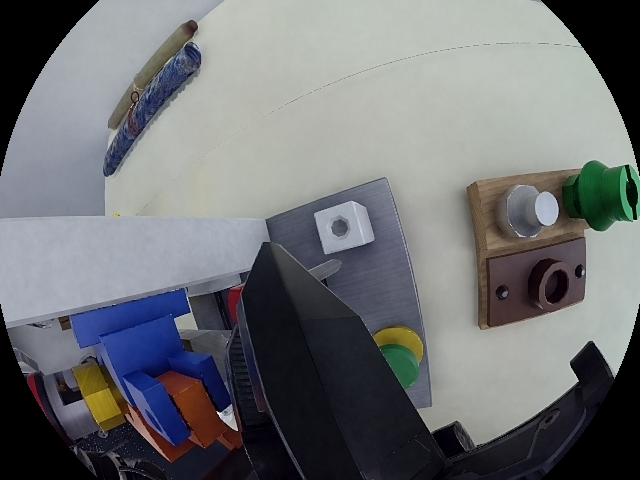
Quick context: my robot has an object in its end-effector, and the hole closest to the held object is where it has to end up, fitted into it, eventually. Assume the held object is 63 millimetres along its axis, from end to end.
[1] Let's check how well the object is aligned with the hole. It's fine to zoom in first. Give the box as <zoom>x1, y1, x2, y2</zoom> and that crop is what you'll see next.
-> <zoom>250, 180, 400, 330</zoom>
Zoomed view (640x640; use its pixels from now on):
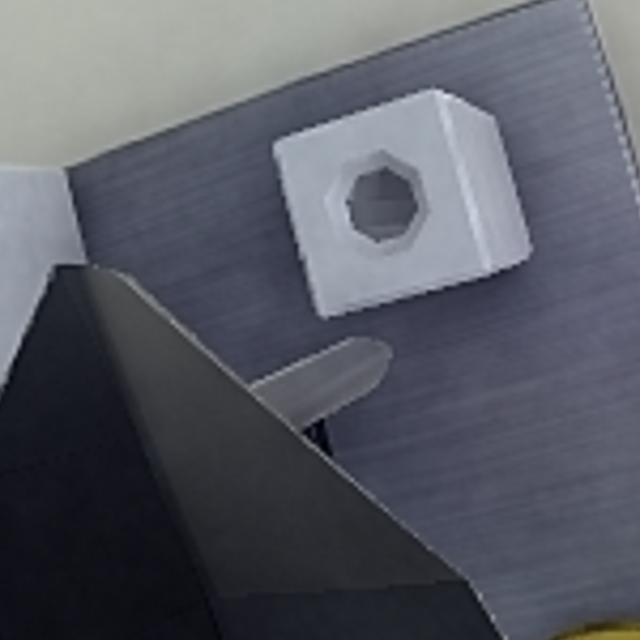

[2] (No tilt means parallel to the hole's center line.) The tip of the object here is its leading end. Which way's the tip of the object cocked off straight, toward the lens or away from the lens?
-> Toward

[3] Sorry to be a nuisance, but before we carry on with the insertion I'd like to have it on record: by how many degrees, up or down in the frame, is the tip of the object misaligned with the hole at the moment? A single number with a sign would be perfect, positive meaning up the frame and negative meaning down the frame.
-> +3°

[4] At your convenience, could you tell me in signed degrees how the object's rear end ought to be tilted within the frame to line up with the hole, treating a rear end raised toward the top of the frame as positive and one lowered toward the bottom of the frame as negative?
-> +3°

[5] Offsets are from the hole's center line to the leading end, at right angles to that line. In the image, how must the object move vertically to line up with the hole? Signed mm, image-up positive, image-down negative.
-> +17.7 mm

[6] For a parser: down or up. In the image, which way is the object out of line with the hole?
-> down

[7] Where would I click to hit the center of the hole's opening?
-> x=376, y=205

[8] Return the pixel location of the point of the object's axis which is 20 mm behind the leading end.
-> x=289, y=400

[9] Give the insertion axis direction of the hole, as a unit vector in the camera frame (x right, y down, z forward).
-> [0.37, -0.06, 0.93]

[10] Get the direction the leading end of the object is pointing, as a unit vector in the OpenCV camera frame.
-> [0.56, -0.17, 0.81]

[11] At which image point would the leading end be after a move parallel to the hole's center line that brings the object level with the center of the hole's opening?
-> x=393, y=347
